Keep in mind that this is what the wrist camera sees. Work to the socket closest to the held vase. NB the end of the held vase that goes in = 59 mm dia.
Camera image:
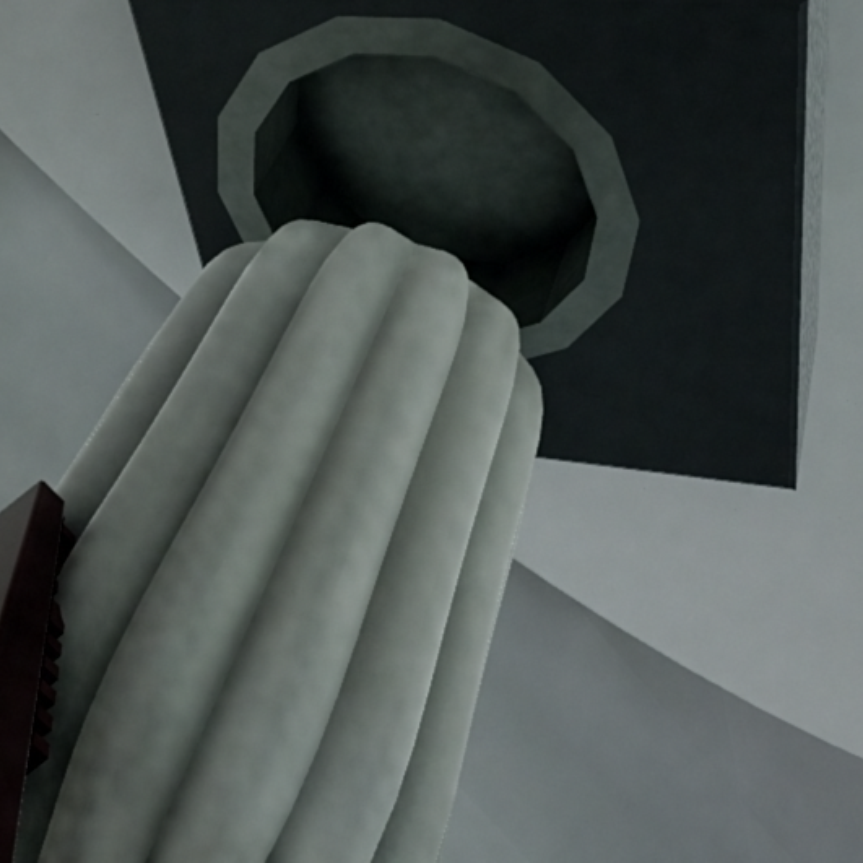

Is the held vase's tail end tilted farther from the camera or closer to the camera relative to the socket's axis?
closer

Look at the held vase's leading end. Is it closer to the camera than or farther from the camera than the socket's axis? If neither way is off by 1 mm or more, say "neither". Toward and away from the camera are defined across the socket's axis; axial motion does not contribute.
farther

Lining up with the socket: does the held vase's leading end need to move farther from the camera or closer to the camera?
closer

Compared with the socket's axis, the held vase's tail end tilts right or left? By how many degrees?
1° right

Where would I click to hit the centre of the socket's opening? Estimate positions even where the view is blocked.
x=418, y=205

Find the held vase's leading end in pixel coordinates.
x=372, y=342

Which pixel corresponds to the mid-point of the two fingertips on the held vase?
x=168, y=735

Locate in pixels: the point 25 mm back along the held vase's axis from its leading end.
x=324, y=451

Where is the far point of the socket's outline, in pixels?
x=366, y=320

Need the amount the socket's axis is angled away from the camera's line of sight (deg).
41

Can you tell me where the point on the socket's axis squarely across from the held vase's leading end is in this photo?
x=366, y=317

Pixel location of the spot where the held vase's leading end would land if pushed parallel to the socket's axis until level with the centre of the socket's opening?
x=423, y=230

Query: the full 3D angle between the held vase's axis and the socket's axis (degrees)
5
